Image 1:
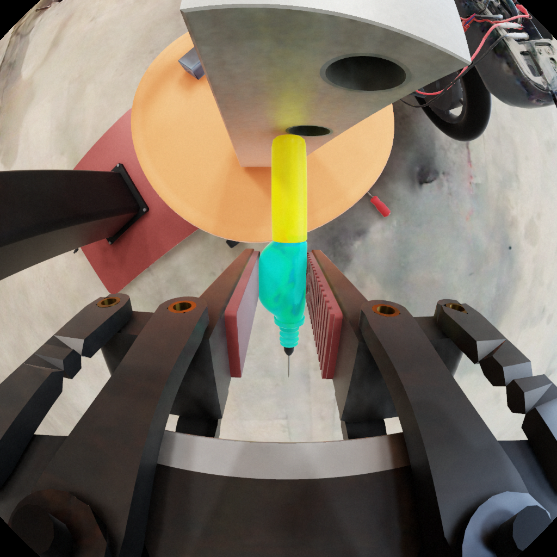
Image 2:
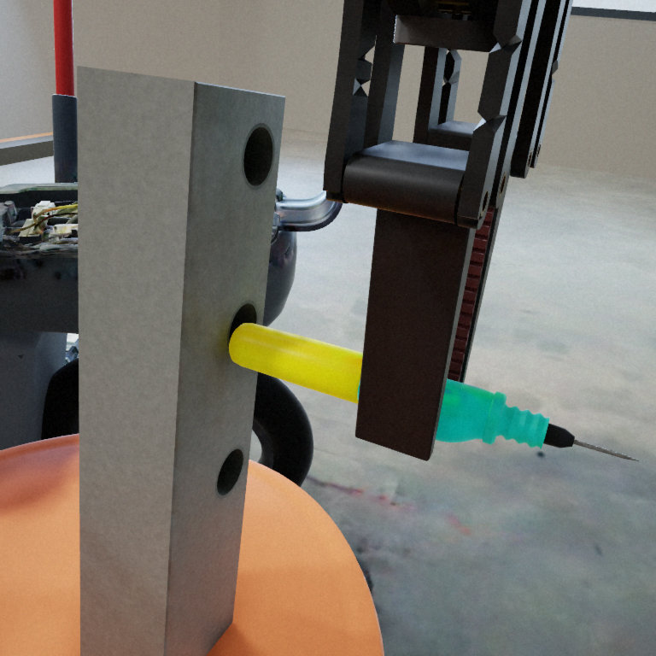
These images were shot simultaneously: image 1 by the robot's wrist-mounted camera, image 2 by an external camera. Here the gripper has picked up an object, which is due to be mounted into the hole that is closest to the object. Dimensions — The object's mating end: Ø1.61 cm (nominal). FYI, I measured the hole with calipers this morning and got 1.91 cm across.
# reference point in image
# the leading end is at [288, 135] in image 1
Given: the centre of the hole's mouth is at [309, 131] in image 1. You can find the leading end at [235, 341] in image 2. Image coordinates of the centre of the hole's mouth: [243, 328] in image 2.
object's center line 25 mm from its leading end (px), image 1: [289, 188]
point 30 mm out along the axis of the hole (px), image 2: [317, 350]
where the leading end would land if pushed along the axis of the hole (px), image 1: [288, 130]
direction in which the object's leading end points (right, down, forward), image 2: [-0.91, -0.25, 0.32]
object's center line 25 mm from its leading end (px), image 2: [299, 360]
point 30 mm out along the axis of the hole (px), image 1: [308, 194]
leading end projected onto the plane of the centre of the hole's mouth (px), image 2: [229, 339]

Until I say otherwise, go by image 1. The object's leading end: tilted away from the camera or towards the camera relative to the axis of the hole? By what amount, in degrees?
1° towards

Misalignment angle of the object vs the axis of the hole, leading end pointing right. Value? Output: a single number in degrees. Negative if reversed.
-1

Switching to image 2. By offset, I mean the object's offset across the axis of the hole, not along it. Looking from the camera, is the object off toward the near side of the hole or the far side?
Near side

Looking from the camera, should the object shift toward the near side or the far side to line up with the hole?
Far side
